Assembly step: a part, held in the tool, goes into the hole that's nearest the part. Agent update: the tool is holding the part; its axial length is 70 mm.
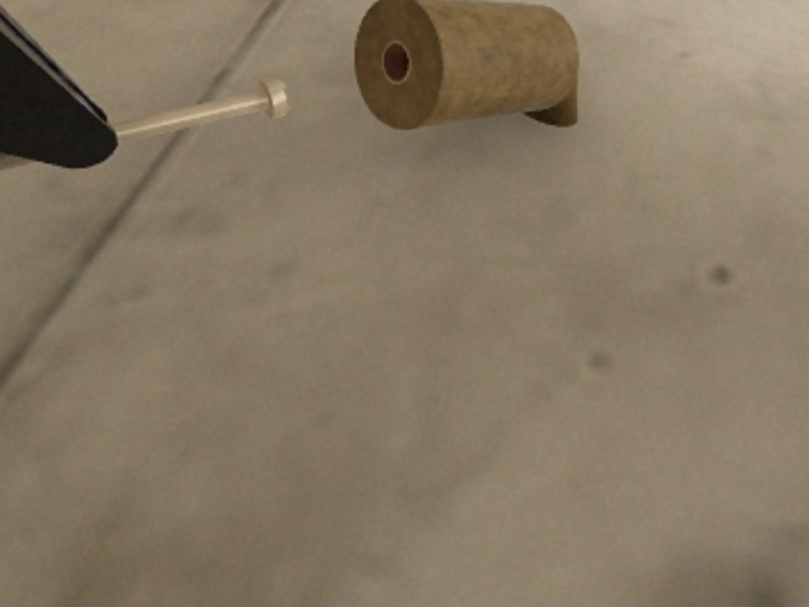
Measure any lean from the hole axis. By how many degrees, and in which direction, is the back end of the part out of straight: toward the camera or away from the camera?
13°, away from the camera
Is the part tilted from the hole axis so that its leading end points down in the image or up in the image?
up
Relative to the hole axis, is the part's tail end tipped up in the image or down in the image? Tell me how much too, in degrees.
9° down
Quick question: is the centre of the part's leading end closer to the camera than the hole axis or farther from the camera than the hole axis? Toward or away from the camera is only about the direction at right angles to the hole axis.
farther
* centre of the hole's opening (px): (396, 62)
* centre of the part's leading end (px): (284, 95)
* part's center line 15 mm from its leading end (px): (200, 114)
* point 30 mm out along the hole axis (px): (263, 67)
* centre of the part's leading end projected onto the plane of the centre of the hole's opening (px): (380, 87)
